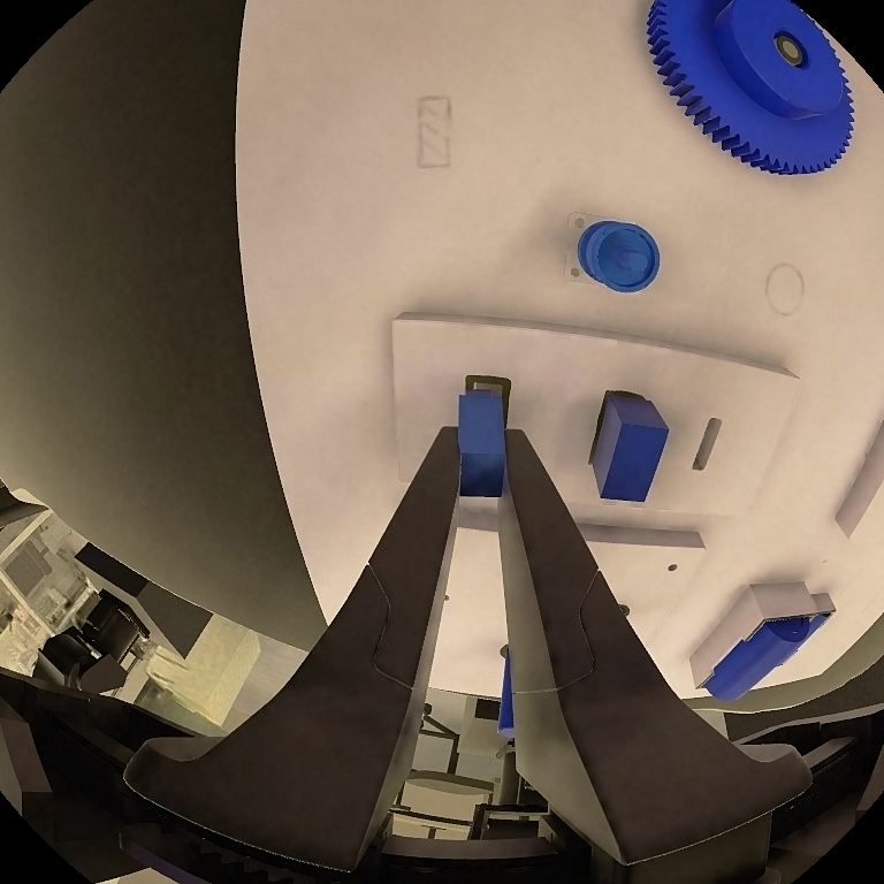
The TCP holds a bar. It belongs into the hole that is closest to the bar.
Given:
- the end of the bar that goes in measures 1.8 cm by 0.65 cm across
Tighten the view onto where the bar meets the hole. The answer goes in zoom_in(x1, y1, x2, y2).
zoom_in(380, 330, 550, 500)
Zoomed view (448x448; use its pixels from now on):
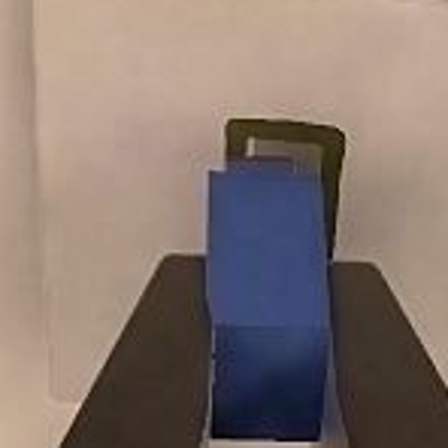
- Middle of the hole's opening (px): x=278, y=231
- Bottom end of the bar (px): x=257, y=245
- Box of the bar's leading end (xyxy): [222, 155, 292, 330]
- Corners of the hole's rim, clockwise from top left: x=246, y=136, x=324, y=144, x=307, y=317, x=236, y=309
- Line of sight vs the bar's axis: 22°
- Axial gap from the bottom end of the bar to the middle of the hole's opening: 4.3 mm
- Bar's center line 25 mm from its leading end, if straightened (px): x=222, y=402
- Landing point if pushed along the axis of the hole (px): x=261, y=225
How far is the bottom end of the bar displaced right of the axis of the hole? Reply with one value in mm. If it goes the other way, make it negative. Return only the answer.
-1.8
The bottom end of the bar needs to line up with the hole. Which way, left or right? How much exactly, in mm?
Right, 1.8 mm
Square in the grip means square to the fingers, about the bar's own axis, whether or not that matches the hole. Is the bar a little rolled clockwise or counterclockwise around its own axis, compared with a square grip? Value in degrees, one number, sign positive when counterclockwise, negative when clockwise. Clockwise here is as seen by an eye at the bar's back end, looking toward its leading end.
2
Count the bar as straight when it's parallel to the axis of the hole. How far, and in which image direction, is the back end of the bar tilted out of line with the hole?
6° to the right
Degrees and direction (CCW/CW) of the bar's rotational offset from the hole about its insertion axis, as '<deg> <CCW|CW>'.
3 CCW
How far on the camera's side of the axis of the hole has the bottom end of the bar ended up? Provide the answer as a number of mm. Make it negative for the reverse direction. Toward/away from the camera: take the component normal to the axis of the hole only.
0.2
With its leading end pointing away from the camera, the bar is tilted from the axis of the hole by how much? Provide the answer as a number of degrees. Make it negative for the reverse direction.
7
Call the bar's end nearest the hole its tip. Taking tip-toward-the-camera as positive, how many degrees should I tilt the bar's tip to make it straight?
7 degrees
